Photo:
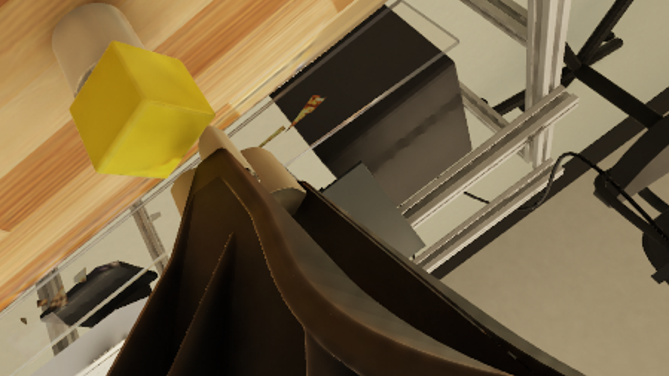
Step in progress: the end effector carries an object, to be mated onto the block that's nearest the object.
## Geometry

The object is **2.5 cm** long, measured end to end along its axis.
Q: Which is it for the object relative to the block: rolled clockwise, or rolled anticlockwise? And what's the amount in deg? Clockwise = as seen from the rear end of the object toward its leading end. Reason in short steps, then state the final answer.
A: Across its leading end, its midline runs from [202, 205] to [241, 138]
Matched to the block, that would run from [203, 205] to [240, 137]
So it's rolled about 2° clockwise
Answer: clockwise, 2 degrees
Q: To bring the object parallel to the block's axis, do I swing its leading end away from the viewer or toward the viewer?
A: toward
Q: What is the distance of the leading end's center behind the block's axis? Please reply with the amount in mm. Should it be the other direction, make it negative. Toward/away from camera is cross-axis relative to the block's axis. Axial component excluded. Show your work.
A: Leading end at [221, 172], block at [158, 144]
Gap along the axis ≈ 13.1 mm
Pushed straight on, it lands at [202, 141]
Its miss has a component of 19.2 px away from the viewer
Scale that way ≈ 1.86 px/mm
Offset = 19.2 / 1.86 = 10.3 mm
Answer: 10.3
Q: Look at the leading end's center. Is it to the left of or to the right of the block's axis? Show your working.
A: Leading end at [221, 172], block at [158, 144]
Gap along the axis ≈ 13.1 mm
Pushed straight on, it lands at [202, 141]
Its miss has a component of 39.5 px to the right
Scale that way ≈ 3.27 px/mm
Offset = 39.5 / 3.27 = 12.1 mm
Answer: right
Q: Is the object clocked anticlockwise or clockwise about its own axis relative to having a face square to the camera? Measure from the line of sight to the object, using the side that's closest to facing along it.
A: anticlockwise
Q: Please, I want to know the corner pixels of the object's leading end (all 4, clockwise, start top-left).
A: [207, 122], [273, 152], [234, 217], [167, 192]
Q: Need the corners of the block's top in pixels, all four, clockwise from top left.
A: [147, 101], [218, 115], [168, 180], [95, 175]
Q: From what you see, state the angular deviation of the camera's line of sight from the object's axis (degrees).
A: 33 degrees
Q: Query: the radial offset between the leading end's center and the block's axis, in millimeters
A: 15.9 mm
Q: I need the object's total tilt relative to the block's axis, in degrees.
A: 27 degrees
